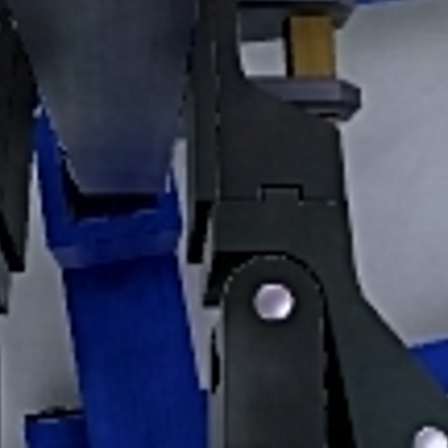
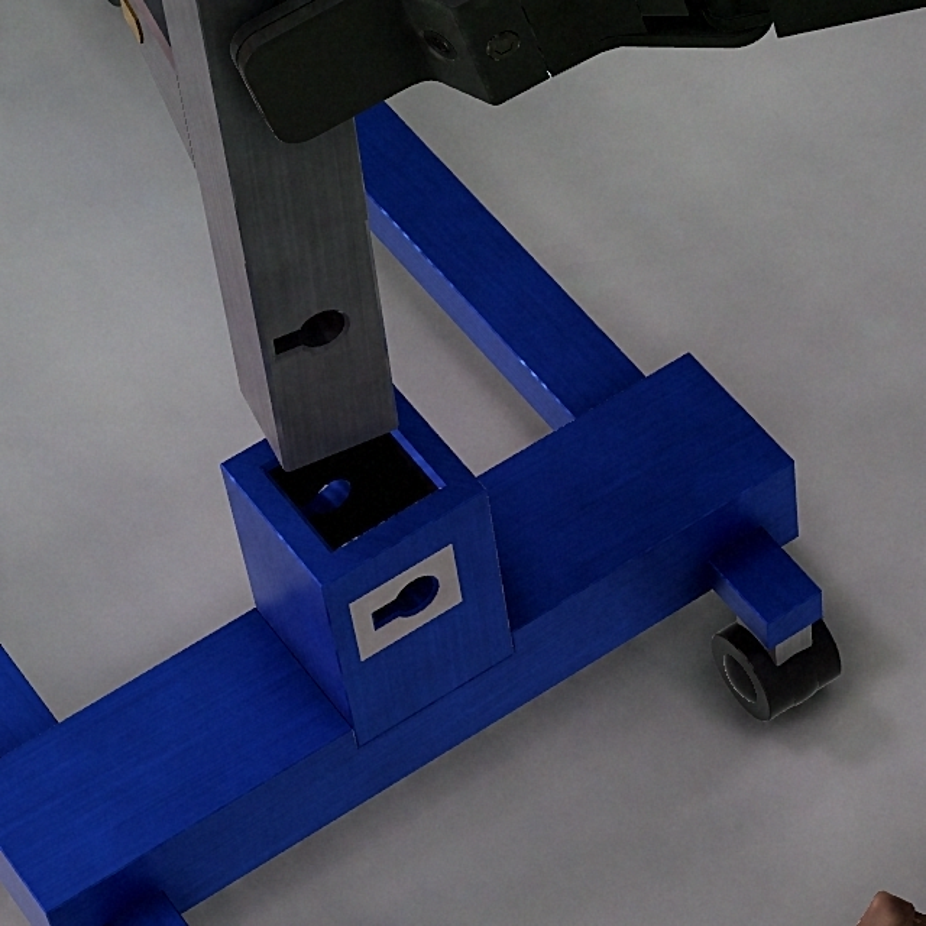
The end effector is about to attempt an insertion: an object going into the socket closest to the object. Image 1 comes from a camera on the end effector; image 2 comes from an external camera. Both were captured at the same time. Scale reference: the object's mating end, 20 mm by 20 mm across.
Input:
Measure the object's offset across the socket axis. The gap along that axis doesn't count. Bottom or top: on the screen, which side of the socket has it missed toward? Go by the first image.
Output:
top
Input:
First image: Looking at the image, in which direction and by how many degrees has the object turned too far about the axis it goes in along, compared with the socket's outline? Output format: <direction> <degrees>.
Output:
clockwise 9
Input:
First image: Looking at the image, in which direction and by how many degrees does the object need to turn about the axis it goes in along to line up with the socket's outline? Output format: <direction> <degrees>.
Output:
counterclockwise 9
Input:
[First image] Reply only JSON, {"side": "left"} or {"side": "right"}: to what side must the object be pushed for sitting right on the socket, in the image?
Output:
{"side": "left"}
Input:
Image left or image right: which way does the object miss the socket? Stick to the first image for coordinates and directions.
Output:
Image right
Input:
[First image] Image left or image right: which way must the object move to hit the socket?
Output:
Image left
